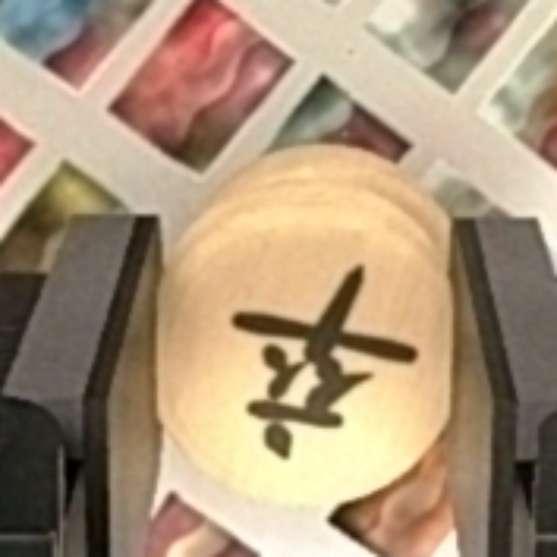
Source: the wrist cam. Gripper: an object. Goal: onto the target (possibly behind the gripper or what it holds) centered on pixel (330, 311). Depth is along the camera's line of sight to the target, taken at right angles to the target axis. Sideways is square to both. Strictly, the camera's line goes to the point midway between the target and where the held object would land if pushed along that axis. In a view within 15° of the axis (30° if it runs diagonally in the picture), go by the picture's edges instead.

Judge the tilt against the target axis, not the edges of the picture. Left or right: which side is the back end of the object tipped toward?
Left
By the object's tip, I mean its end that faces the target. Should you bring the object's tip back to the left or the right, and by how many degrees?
The left, 8°
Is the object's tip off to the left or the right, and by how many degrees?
The right, 8°
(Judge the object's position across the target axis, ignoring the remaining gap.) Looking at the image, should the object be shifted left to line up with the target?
No
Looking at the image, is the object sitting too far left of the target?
Yes
